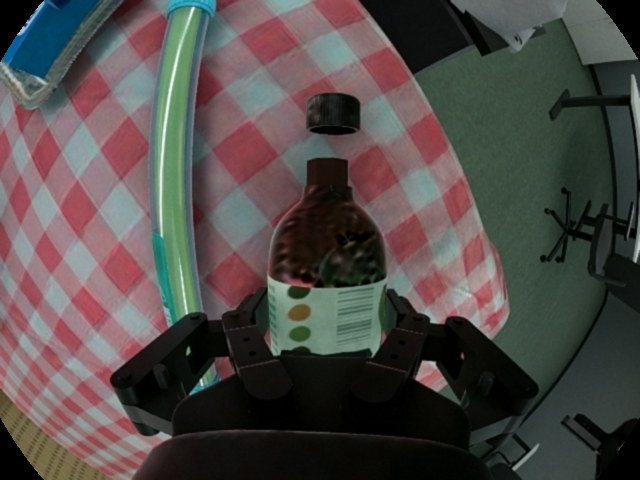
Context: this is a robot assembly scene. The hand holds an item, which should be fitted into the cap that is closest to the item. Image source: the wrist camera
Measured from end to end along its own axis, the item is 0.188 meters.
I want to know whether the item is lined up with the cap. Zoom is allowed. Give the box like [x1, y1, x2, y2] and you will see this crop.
[230, 80, 460, 310]
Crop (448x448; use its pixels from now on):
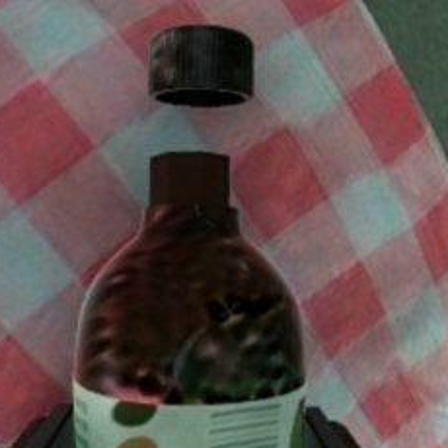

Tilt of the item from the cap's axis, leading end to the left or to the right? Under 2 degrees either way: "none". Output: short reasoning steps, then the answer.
Leading end at (191, 159)
50 mm back along its center line: (190, 338)
If it were straight, that would be at (187, 333)
The difference has a component of 2.5 px to the right
At about 3.5 px/mm, that's 2.5 / 3.5 = 0.7 mm
Its rear end leans asin(0.7 / 50) = 1° that way, so its leading end points to the left
Answer: none

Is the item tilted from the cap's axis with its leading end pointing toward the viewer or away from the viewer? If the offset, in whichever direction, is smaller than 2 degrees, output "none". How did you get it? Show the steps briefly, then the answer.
Leading end at (191, 159)
50 mm back along its center line: (190, 338)
If it were straight, that would be at (187, 333)
The difference has a component of 6.7 px toward the viewer
At about 1.0 px/mm, that's 6.7 / 1.0 = 6.7 mm
Its rear end leans asin(6.7 / 50) = 8° that way, so its leading end points away from the viewer
Answer: away
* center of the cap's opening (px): (200, 98)
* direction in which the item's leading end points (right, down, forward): [0.01, -0.99, -0.10]
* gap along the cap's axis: 16.5 mm
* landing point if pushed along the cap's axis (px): (192, 101)
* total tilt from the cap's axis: 8 degrees
